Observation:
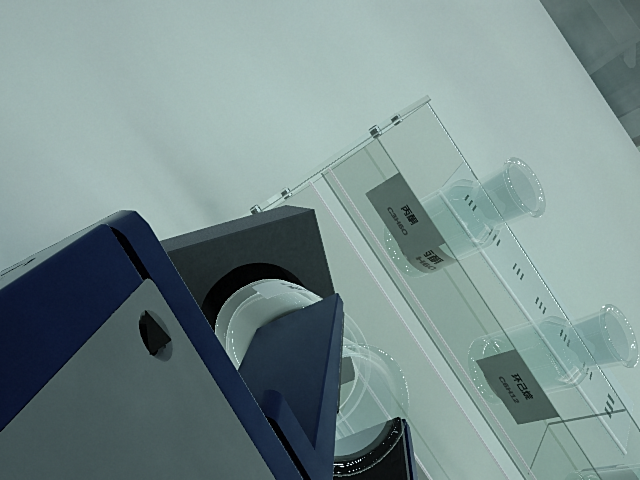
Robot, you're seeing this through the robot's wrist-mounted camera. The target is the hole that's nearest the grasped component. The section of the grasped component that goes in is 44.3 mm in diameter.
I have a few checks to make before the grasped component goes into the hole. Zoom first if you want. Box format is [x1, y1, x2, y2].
[110, 200, 390, 480]
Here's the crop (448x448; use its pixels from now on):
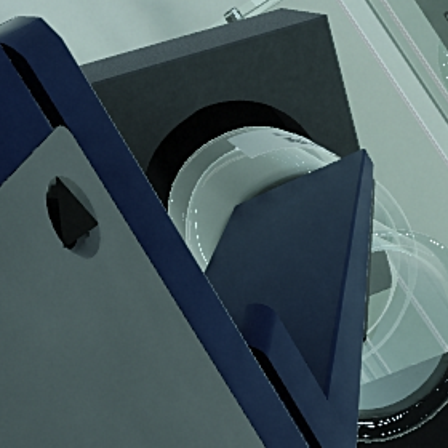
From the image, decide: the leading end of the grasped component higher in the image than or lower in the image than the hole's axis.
Lower
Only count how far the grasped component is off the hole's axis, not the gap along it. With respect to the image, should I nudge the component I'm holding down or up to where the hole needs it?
up
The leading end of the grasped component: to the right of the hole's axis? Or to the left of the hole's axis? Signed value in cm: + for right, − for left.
0.34
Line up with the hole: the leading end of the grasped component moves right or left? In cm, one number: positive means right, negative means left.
-0.34
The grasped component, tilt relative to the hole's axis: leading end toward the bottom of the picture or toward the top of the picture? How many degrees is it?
Down, 0.1°
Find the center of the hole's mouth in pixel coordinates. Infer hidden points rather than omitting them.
(236, 192)
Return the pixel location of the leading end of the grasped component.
(252, 209)
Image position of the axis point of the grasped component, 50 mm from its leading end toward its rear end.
(311, 268)
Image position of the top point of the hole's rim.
(235, 100)
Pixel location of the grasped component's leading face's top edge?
(252, 124)
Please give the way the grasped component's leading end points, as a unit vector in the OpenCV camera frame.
[-0.32, -0.09, 0.94]
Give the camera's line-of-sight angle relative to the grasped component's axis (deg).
19.7°
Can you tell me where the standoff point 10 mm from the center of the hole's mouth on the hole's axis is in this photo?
(245, 202)
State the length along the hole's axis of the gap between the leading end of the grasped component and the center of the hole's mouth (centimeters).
0.35 cm
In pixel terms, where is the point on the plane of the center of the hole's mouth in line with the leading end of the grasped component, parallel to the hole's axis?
(249, 206)
